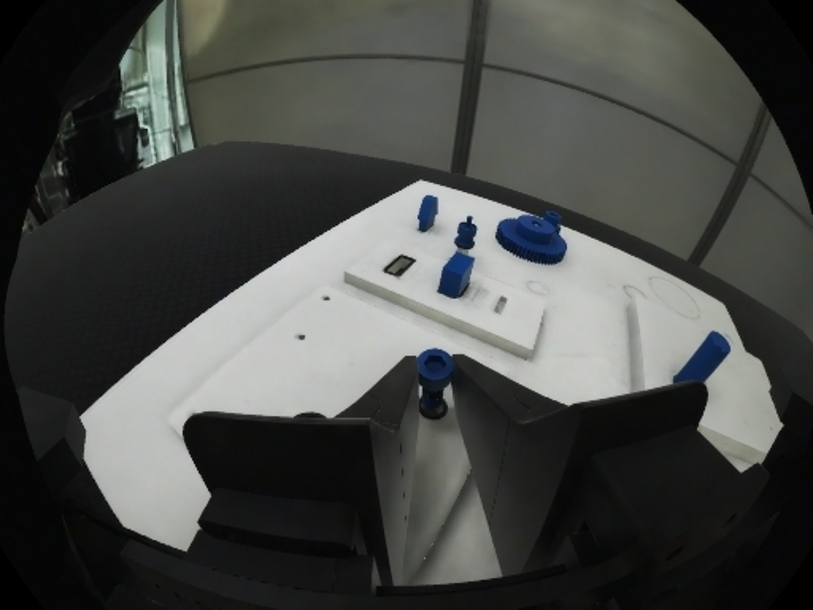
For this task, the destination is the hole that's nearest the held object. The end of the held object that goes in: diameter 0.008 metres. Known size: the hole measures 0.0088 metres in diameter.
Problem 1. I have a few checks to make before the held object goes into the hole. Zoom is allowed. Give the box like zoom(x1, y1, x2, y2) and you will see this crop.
zoom(360, 310, 520, 470)
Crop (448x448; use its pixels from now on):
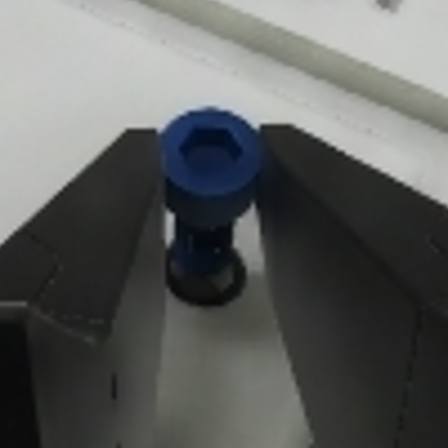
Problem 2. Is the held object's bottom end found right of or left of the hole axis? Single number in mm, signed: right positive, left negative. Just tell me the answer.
-0.7
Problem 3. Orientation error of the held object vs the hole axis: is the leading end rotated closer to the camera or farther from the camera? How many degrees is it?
8.5° farther
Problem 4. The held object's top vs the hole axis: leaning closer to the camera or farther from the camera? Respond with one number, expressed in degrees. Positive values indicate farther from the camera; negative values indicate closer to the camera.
-8.5
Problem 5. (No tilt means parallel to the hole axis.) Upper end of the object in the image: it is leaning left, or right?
left
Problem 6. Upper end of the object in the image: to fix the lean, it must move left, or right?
right
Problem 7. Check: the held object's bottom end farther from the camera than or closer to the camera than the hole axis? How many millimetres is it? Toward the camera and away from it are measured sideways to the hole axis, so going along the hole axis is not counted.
1.4 mm farther
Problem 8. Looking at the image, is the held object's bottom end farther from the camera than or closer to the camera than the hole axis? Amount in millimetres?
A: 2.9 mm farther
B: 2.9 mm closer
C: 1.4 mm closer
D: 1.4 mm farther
D
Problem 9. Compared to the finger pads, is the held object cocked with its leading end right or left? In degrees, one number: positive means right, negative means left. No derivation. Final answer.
0.0
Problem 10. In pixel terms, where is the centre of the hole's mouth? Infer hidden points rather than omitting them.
[203, 269]
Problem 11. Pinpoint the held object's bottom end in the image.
[201, 254]
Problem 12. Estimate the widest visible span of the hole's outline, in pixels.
63
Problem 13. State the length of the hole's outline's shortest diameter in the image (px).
51
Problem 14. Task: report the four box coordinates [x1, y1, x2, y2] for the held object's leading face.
[173, 229, 230, 280]
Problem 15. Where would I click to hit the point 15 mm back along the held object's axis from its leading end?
[206, 203]
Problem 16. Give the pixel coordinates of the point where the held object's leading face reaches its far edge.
[208, 230]
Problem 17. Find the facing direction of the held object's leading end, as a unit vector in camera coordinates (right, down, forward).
[0.03, 0.68, 0.73]
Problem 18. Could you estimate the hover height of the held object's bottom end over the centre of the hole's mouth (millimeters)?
1.4
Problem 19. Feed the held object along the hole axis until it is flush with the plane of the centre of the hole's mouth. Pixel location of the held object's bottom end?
[200, 260]
